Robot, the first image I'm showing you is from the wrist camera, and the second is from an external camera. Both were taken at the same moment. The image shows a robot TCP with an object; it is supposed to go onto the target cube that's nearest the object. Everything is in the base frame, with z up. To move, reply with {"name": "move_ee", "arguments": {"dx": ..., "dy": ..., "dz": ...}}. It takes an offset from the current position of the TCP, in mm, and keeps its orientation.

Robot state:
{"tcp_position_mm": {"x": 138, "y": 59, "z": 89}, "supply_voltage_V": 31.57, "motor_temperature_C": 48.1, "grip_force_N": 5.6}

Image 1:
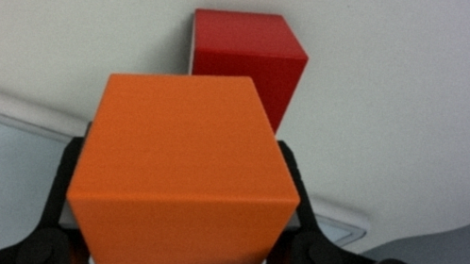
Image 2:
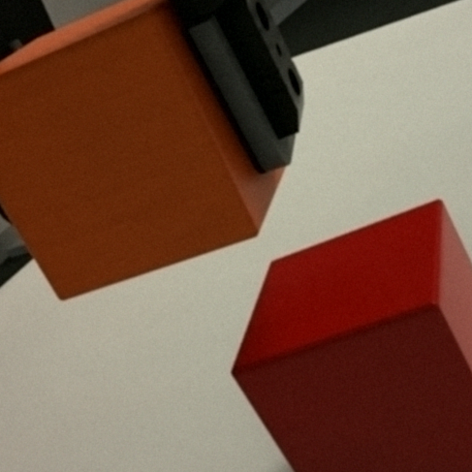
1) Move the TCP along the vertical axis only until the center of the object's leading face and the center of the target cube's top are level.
{"name": "move_ee", "arguments": {"dx": 0, "dy": 0, "dz": -27}}
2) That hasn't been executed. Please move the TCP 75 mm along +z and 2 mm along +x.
{"name": "move_ee", "arguments": {"dx": 2, "dy": 0, "dz": 75}}
